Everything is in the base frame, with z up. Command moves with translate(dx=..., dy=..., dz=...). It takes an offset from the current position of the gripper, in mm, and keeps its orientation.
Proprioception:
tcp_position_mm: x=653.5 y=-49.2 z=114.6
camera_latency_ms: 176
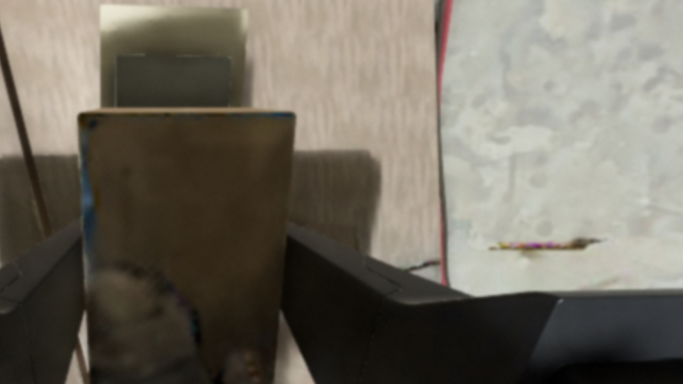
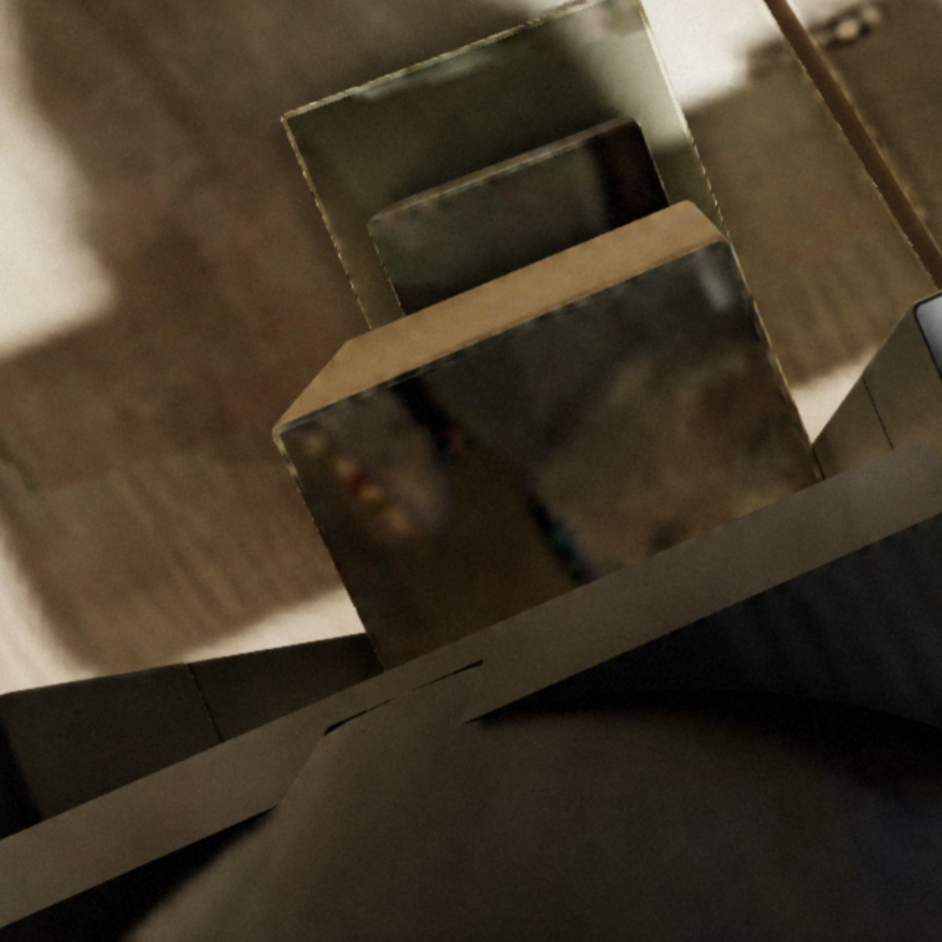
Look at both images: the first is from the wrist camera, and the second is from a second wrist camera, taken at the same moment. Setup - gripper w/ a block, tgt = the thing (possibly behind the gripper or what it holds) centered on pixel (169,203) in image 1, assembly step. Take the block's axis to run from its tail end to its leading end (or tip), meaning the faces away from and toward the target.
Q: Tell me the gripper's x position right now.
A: 653.5 mm
